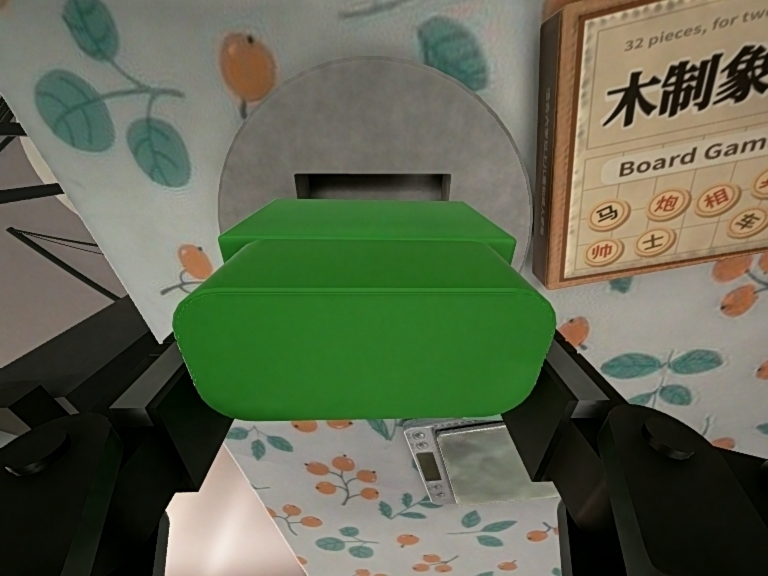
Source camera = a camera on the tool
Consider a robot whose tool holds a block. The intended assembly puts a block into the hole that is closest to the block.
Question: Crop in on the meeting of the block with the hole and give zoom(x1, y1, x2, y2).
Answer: zoom(160, 150, 570, 560)
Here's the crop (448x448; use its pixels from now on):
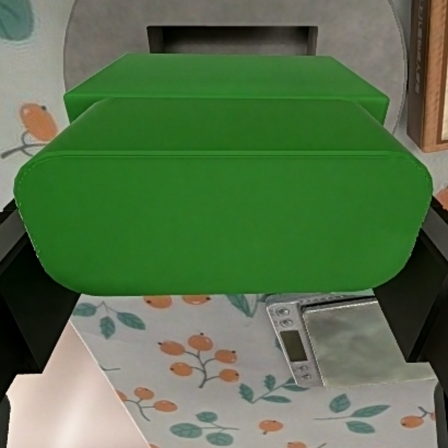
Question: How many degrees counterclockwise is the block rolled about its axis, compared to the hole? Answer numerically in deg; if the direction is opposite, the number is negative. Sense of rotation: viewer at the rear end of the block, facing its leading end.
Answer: -1
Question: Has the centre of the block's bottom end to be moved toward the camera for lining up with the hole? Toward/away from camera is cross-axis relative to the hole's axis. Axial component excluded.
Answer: Yes
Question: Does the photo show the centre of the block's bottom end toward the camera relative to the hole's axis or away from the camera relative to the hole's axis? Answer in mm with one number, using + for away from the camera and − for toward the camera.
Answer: 3.6
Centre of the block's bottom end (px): [230, 148]
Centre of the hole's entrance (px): [233, 108]
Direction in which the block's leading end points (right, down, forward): [-0.04, -0.47, 0.88]
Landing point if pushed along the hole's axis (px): [235, 116]
